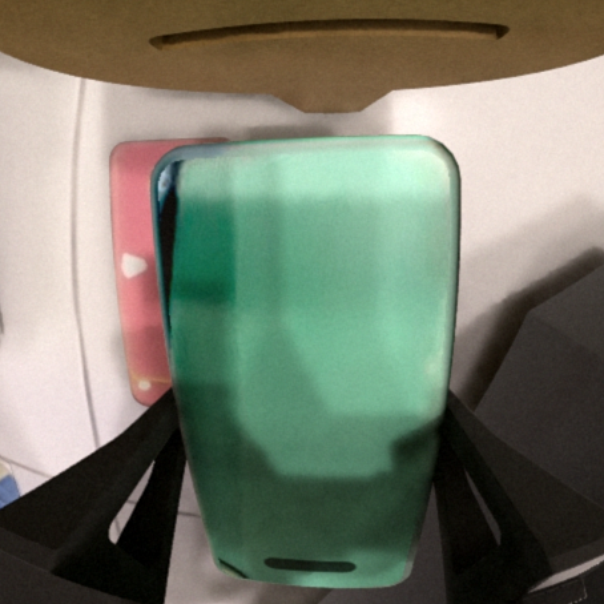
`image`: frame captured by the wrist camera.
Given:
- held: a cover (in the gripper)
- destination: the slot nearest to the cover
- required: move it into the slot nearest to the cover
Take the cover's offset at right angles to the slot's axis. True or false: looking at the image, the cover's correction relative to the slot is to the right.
True
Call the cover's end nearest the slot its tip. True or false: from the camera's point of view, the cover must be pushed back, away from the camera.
False
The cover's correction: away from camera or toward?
Toward the camera.
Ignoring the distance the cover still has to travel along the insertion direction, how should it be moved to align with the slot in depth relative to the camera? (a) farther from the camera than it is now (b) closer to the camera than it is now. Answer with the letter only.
b
